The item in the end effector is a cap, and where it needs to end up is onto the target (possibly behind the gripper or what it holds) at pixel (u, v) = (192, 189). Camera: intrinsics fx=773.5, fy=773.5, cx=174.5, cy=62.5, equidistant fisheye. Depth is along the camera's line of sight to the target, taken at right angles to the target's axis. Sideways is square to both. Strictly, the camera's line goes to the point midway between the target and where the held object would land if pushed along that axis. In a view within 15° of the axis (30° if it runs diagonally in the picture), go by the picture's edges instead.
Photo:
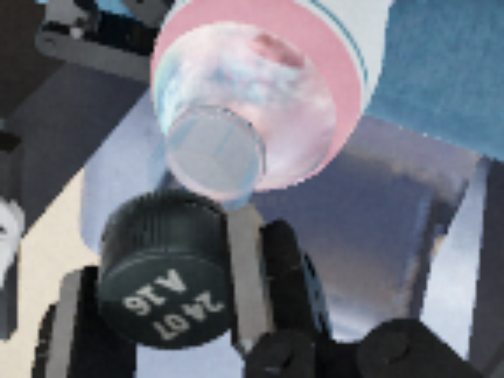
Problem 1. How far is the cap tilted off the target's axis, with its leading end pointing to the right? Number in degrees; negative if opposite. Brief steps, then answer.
Leading end at [171, 244]
10 mm back along its center line: [171, 275]
If it were straight, that would be at [153, 274]
The difference has a component of 16.2 px to the right
At about 4.79 px/mm, that's 16.2 / 4.79 = 3.4 mm
Its tail end leans asin(3.4 / 10) = 20° that way, so its leading end points to the left
=> -20

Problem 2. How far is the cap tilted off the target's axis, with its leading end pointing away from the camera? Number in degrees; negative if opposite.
10

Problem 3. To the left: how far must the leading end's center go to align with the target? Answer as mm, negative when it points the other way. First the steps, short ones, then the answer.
Leading end at [171, 244], target at [192, 189]
Gap along the axis ≈ 19.4 mm
Pushed straight on, it lands at [202, 193]
Its miss has a component of 9.8 px to the right
Scale that way ≈ 4.21 px/mm
Offset = 9.8 / 4.21 = 2.3 mm
=> 2.3

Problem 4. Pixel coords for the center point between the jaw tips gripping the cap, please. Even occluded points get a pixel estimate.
[176, 287]

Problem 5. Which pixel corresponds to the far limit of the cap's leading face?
[146, 291]

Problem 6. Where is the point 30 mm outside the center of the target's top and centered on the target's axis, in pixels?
[141, 271]

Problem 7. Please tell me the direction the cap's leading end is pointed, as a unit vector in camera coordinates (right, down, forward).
[0.00, -0.47, 0.88]

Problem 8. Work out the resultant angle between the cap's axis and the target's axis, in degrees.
22°
